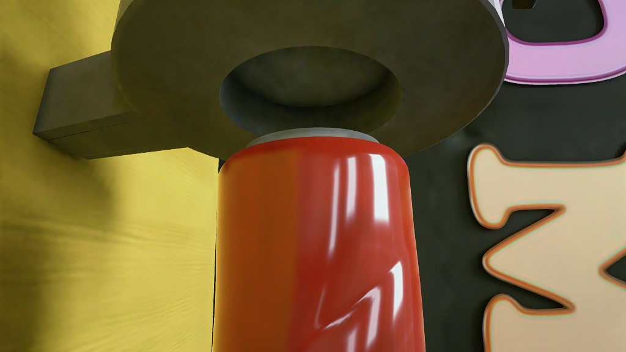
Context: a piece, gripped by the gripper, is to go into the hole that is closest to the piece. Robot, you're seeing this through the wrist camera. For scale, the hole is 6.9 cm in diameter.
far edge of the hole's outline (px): [311, 144]
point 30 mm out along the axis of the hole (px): [311, 178]
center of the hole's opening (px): [310, 105]
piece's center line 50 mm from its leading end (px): [315, 296]

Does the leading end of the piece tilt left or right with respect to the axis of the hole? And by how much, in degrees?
0°
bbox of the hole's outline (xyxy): [219, 45, 401, 144]
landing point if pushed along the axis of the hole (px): [312, 100]

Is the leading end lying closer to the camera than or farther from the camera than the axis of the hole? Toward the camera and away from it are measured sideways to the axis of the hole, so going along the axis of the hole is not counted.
closer
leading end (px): [312, 150]

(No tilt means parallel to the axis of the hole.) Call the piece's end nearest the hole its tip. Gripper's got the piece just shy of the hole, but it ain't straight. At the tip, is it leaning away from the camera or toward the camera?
Toward

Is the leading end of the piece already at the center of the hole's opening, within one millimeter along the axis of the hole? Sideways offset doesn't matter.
no
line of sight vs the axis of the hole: 59°

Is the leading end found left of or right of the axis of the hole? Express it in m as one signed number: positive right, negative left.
0.0005
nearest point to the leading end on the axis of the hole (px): [311, 154]
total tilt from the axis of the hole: 6°
